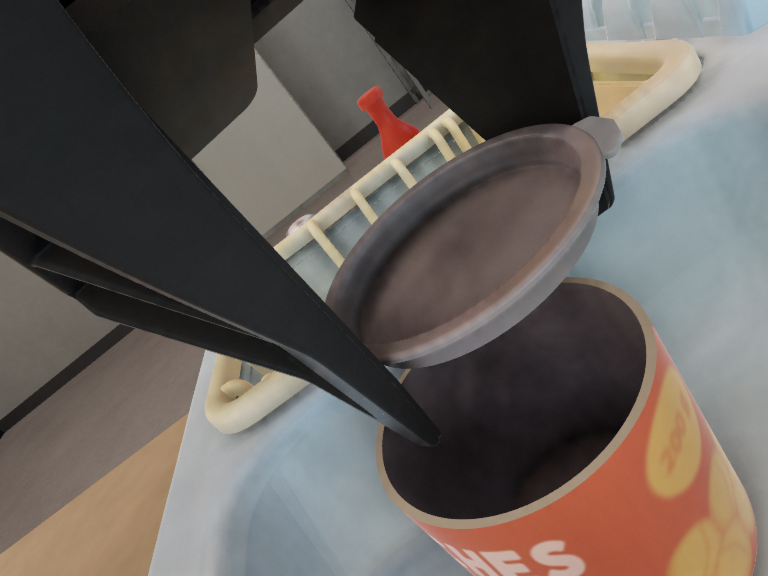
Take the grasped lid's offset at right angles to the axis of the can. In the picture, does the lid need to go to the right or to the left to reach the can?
It needs to go to the left.
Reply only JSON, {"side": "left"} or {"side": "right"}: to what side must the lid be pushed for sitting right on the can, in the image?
{"side": "left"}
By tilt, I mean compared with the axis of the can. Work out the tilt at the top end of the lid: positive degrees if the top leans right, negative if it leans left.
-2°
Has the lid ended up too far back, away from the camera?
Yes
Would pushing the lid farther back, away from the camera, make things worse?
Yes
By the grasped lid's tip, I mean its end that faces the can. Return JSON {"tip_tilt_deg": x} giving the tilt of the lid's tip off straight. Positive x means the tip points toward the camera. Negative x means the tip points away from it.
{"tip_tilt_deg": -3}
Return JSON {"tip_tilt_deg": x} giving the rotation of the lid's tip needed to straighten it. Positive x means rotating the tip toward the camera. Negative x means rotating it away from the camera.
{"tip_tilt_deg": 3}
